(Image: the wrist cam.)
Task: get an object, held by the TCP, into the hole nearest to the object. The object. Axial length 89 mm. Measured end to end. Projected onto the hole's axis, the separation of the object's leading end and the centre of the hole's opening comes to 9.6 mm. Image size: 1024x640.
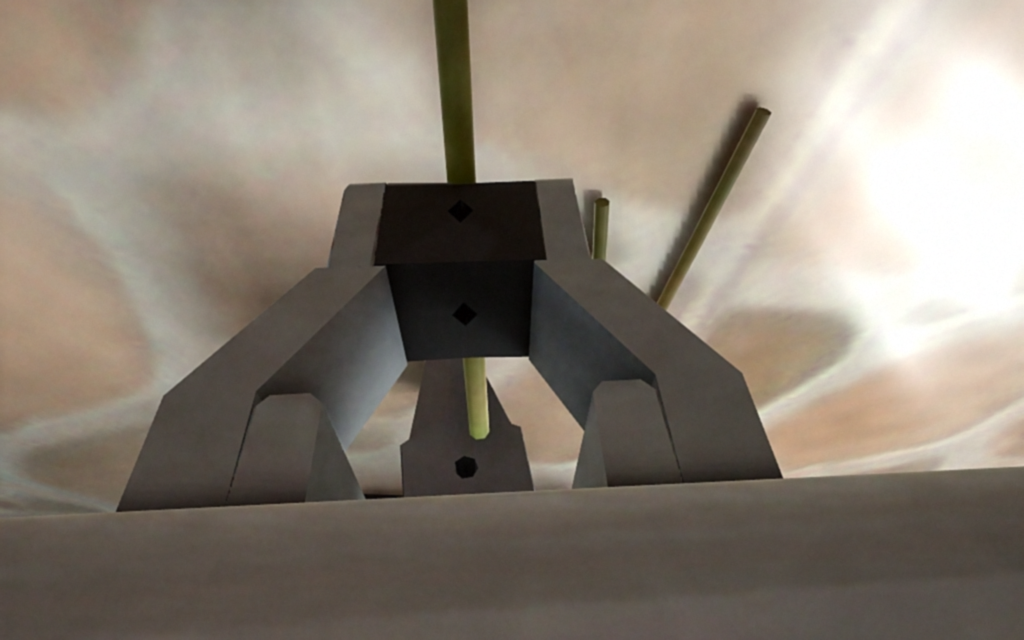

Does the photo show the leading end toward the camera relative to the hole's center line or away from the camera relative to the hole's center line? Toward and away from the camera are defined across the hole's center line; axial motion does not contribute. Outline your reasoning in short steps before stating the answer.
Leading end at (479, 431), hole at (465, 467)
Gap along the axis ≈ 9.6 mm
Pushed straight in, it lands at (480, 453)
Its miss has a component of 12.0 px away from the camera
Scale that way ≈ 4.33 px/mm
Offset = 12.0 / 4.33 = 2.8 mm
Final answer: Away
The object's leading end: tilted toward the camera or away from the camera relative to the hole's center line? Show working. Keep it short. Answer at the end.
Leading end at (479, 431)
50 mm back along its center line: (465, 226)
If it were straight, that would be at (470, 244)
The difference has a component of 19.6 px away from the camera
At about 4.85 px/mm, that's 19.6 / 4.85 = 4.0 mm
Its tail end leans asin(4.0 / 50) = 5° that way, so its leading end points toward the camera
Final answer: Toward
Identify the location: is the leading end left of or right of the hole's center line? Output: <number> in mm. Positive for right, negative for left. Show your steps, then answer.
Leading end at (479, 431), hole at (465, 467)
Gap along the axis ≈ 9.6 mm
Pushed straight in, it lands at (480, 453)
Its miss has a component of 15.4 px right
Scale that way ≈ 4.73 px/mm
Offset = 15.4 / 4.73 = 3.3 mm
Final answer: 3.3
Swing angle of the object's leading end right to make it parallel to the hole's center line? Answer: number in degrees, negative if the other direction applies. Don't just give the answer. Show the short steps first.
Leading end at (479, 431)
50 mm back along its center line: (465, 226)
If it were straight, that would be at (470, 244)
The difference has a component of 3.5 px left
At about 7.35 px/mm, that's 3.5 / 7.35 = 0.5 mm
Its tail end leans asin(0.5 / 50) = 1° that way, so its leading end points right
Final answer: -1
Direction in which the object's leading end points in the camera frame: [0.00, 0.71, 0.71]
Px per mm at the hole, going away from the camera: 4.4
